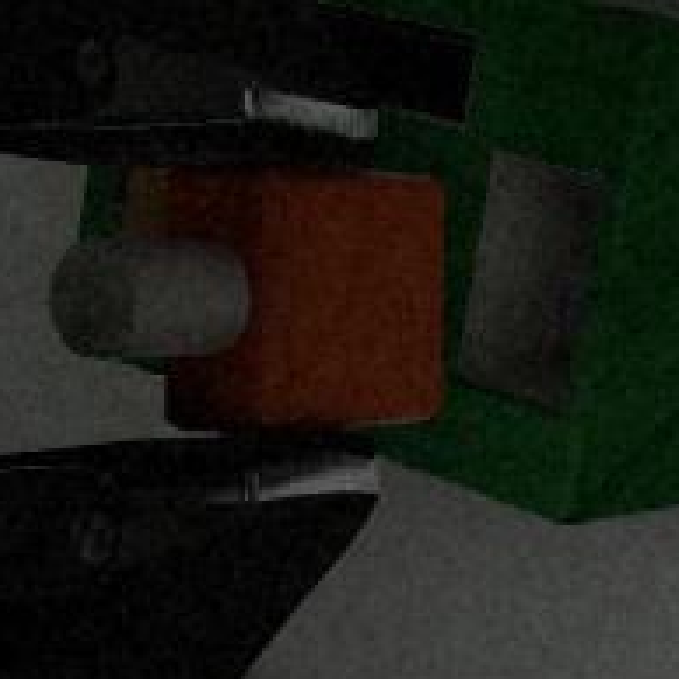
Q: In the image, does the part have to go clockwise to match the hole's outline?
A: Yes.
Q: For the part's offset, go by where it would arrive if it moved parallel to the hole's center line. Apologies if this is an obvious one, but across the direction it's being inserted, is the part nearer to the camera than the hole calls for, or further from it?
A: nearer
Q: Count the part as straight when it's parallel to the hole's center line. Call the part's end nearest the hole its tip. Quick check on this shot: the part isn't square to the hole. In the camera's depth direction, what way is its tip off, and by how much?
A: Away from the camera, 4.7°
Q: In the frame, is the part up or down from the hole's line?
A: It's down from the line in the frame.
